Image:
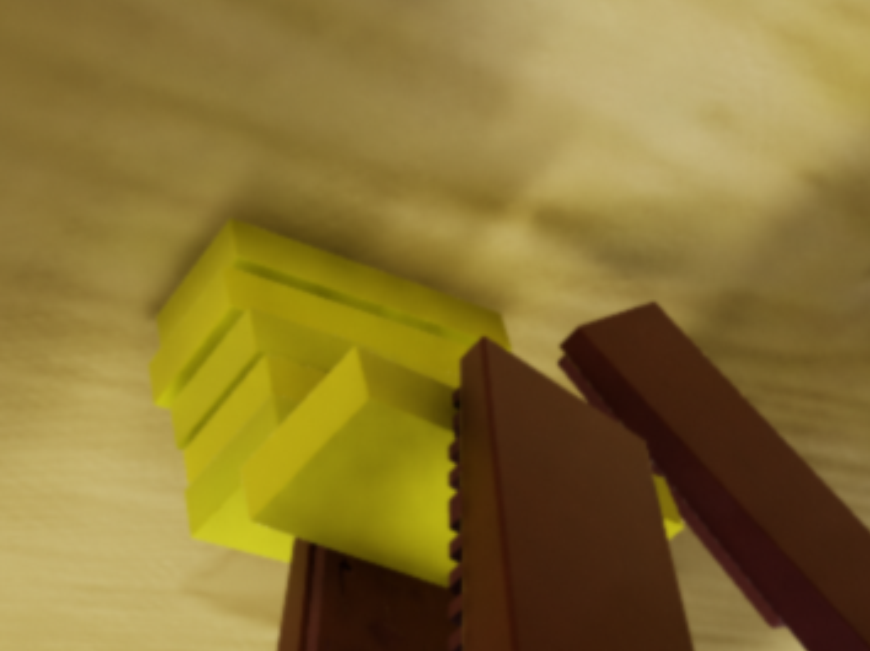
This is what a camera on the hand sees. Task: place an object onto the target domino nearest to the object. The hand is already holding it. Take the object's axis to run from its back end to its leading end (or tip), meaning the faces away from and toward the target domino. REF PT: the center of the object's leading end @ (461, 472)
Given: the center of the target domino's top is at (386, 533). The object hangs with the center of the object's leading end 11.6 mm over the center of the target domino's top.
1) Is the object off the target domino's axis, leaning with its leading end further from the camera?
yes

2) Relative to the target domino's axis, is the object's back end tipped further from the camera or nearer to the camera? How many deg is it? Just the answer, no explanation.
3° nearer

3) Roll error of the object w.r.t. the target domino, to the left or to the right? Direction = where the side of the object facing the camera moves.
right

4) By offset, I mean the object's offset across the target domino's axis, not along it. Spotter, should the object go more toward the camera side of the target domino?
No

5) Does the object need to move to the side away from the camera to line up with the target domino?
Yes

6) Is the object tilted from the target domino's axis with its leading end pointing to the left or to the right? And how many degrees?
1° left

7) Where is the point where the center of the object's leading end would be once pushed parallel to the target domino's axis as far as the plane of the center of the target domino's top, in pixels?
(438, 392)

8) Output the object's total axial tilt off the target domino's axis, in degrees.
3
